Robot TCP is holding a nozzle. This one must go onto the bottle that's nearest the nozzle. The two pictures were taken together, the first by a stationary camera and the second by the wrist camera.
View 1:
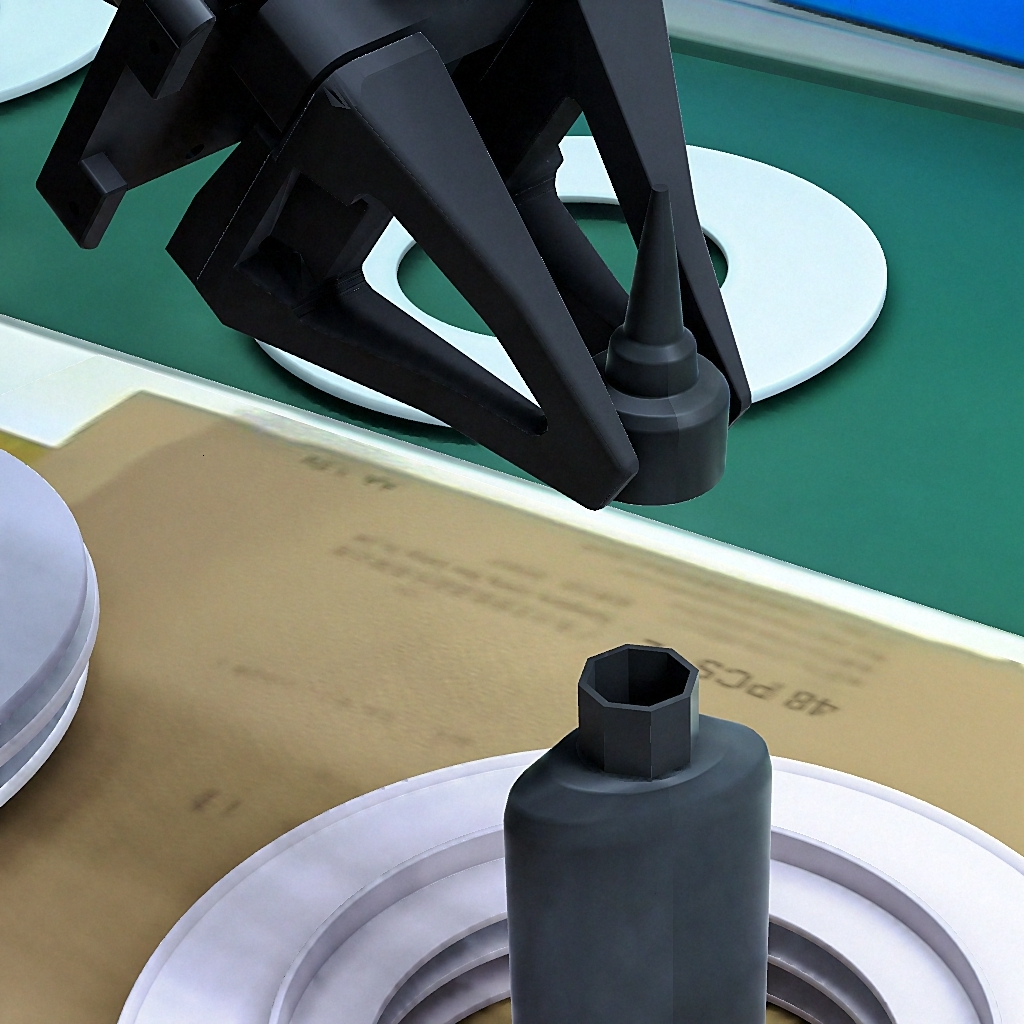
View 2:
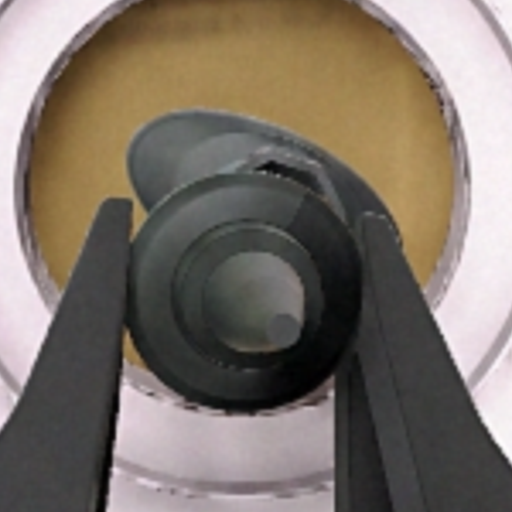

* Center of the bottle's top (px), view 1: (638, 677)
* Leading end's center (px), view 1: (647, 462)
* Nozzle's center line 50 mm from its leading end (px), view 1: (659, 198)
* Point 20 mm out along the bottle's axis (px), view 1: (638, 577)
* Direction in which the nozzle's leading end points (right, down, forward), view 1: [-0.01, 0.82, 0.57]
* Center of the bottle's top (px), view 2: (275, 220)
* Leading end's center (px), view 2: (235, 283)
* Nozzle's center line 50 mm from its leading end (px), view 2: (280, 328)
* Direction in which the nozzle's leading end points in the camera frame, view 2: [-0.08, 0.17, 0.98]
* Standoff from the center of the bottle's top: 38 mm
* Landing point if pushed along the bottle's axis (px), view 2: (225, 246)
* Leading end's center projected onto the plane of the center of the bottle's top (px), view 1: (648, 650)

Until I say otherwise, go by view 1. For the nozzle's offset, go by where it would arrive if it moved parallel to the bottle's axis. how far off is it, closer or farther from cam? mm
farther, 8 mm

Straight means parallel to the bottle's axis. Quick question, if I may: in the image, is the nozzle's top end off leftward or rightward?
It is off 2° rightward.

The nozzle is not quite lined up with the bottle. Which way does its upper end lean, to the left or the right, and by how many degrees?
To the right, 2°

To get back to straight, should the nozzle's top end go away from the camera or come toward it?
Away

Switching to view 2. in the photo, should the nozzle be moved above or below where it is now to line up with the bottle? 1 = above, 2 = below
1
